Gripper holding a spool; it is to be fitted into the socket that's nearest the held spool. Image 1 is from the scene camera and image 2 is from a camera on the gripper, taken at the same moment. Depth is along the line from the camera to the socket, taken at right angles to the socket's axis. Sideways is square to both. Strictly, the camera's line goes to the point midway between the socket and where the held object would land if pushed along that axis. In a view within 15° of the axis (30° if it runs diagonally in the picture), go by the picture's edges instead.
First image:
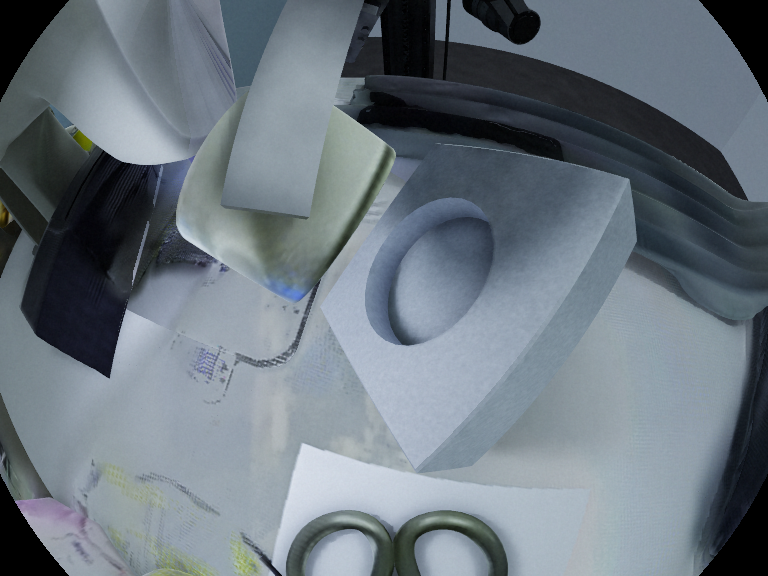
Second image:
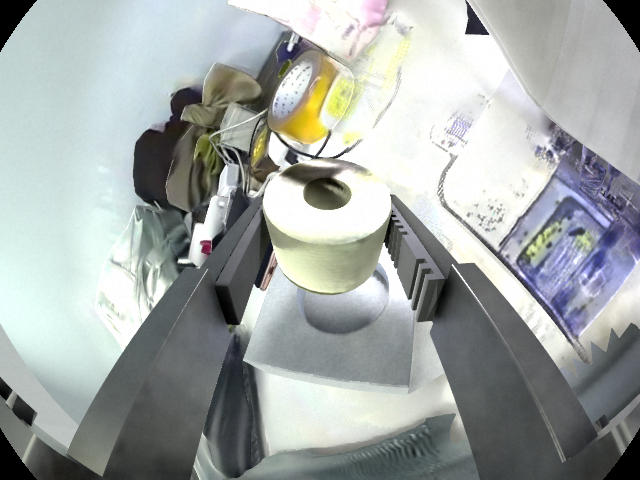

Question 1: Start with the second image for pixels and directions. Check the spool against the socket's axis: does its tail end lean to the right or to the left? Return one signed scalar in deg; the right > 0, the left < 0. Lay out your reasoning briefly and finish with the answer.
Leading end at [327, 249]
30 mm back along its center line: [327, 192]
If it were straight, that would be at [303, 192]
The difference has a component of 21.4 px to the right
At about 3.11 px/mm, that's 21.4 / 3.11 = 6.9 mm
Its tail end leans asin(6.9 / 30) = 13° that way, so its leading end points to the left
So: 13
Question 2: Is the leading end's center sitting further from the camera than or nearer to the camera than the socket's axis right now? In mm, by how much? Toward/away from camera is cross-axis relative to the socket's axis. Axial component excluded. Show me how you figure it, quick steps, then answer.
The second image: leading end at [327, 249], socket at [341, 288]
The first image: leading end at [340, 224], socket at [420, 265]
Let g be the gap along the axis, d the offset away from the second image's camera, and s the offset to the right in the second image
s ≈ 1.3 mm
In the second image it looks 16.7 mm out along the axis: 0.54 g + 0.84 d - 0.01 s = 16.7
In the first image it looks 20.3 mm out along the axis: 0.76 g - 0.32 d + 0.56 s = 20.3
Solving: g = 26.9 mm, d = 2.6 mm
So: 2.6 mm further
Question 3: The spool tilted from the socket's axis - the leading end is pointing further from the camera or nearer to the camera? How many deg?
8° further
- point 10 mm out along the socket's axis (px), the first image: [396, 248]
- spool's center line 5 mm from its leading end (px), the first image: [322, 212]
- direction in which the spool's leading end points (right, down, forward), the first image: [0.79, 0.50, 0.37]
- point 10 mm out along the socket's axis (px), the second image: [336, 277]
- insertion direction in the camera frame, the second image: [0.28, 0.65, 0.71]
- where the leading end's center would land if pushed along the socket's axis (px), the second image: [342, 283]
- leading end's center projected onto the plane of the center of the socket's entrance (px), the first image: [414, 273]
